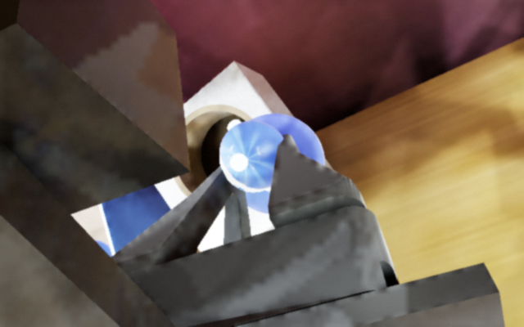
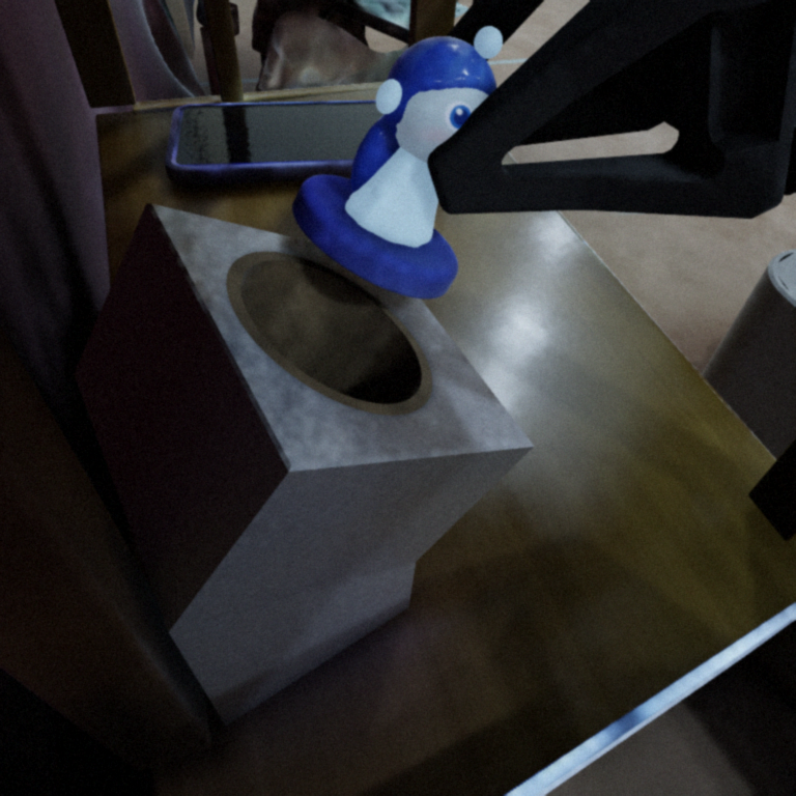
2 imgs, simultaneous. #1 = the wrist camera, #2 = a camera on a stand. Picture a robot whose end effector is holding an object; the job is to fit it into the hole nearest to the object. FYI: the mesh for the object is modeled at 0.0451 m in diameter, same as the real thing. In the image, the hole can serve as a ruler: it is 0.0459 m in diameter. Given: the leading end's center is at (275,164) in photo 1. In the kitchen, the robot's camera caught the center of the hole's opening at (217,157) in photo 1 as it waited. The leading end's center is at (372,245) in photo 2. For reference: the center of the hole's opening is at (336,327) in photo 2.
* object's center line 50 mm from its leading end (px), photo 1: (242,160)
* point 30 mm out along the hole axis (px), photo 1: (191,160)
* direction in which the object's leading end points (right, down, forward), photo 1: [0.26, 0.03, 0.97]
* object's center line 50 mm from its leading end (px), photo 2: (477,54)
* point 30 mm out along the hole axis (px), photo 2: (411,218)
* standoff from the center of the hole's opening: 9 mm
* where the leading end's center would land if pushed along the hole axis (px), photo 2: (354,272)
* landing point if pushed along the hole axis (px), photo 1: (280,163)
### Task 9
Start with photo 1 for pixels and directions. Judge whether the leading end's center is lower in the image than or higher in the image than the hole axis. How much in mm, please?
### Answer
lower, 7 mm
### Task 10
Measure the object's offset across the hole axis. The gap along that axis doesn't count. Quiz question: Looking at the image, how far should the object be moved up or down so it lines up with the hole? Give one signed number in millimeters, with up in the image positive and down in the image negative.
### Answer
+7 mm
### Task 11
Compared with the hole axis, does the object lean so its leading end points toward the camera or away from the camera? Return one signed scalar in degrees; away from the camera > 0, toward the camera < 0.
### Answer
+1
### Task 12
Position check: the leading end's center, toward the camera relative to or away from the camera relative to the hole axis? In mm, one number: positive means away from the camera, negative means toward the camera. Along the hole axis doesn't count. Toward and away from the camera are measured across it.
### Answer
-31
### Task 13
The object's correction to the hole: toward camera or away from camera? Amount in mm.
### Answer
Away from camera, 31 mm.
